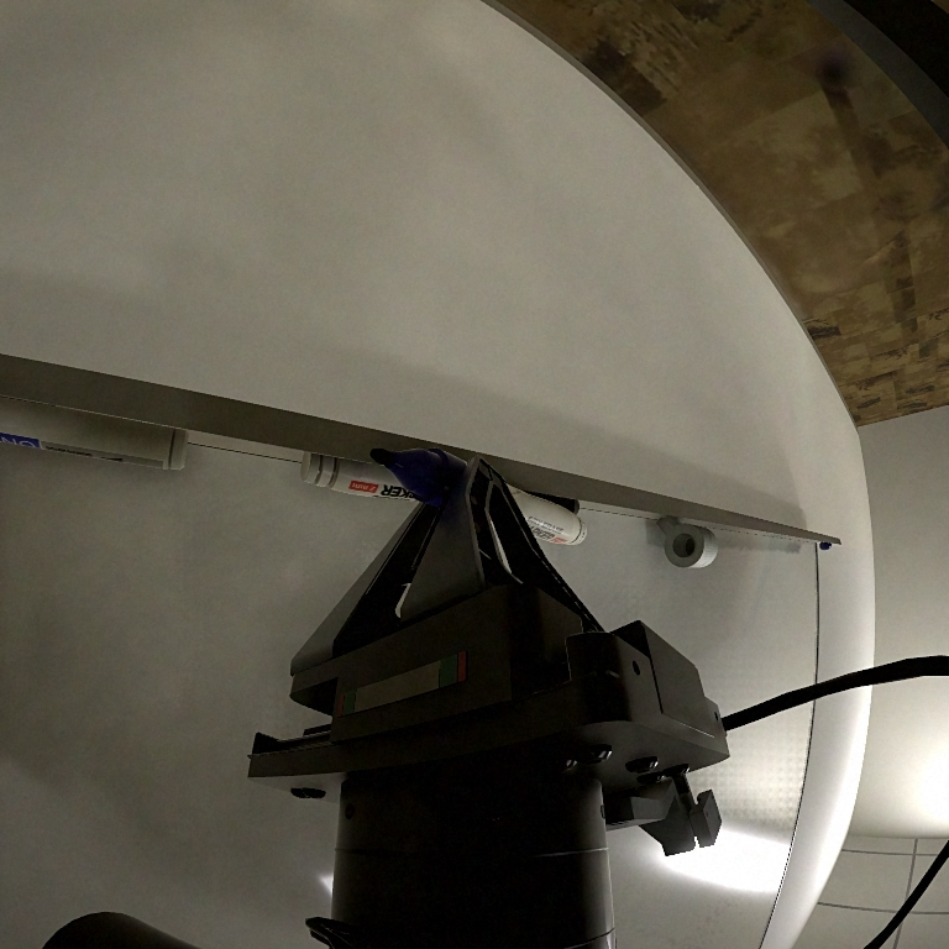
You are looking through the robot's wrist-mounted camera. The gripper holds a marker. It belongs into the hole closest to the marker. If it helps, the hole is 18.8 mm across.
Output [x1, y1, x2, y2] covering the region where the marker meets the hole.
[460, 400, 730, 670]
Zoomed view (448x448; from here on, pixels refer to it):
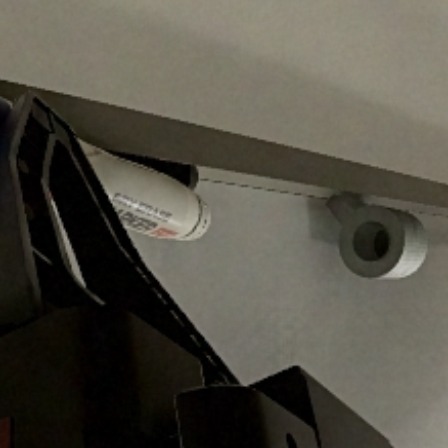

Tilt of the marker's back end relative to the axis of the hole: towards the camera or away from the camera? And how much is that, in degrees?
7 deg towards

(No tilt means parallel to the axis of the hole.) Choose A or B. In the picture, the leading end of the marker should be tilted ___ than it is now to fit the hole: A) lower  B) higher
B

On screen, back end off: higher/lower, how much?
Higher, 6°
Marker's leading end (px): [191, 218]
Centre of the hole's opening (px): [371, 241]
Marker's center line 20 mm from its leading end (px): [159, 206]
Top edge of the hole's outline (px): [373, 220]
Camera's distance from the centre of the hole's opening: 36.9 cm
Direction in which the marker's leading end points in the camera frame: [0.61, 0.27, 0.75]
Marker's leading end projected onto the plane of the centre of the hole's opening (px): [371, 241]
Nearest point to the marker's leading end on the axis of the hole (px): [190, 218]
